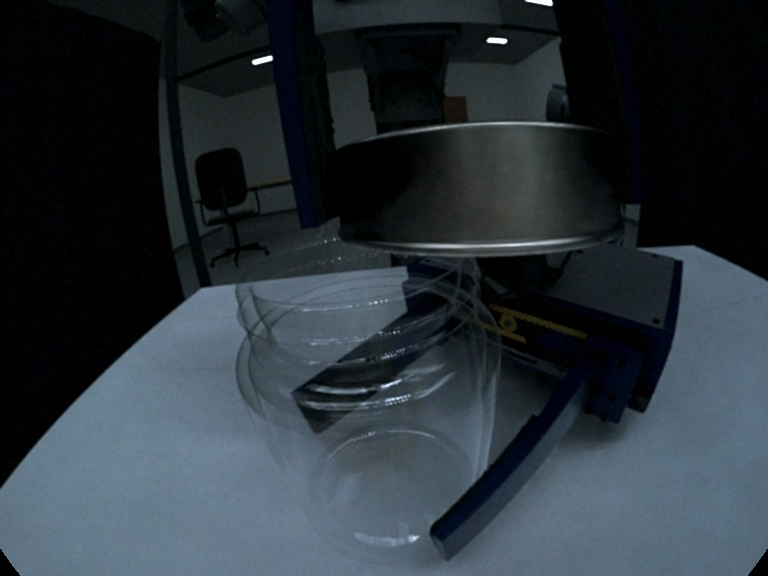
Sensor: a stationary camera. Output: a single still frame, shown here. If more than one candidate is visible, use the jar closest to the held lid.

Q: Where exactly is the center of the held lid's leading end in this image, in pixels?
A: (480,218)

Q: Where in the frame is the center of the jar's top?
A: (353,255)

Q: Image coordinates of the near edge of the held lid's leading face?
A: (528,256)

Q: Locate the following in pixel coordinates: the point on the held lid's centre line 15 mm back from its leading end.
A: (476,161)

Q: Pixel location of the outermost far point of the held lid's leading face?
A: (460,203)

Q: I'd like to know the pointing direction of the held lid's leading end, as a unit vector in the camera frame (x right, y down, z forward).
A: [0.12, 0.93, 0.35]

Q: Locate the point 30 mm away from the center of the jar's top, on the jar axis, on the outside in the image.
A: (337,135)

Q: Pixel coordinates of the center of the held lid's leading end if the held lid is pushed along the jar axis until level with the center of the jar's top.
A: (481,241)

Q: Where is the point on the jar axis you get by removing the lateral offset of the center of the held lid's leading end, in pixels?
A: (349,232)

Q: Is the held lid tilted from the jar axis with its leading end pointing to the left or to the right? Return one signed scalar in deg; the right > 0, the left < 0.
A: 1

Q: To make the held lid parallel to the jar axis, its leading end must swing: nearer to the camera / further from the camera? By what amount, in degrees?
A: 1° further

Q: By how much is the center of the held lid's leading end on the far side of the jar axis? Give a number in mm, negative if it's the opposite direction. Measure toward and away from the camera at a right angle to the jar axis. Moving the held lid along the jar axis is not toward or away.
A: 5.6

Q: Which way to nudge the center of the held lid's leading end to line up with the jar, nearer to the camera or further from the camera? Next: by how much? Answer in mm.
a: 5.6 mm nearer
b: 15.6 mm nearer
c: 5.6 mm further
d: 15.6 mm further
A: a
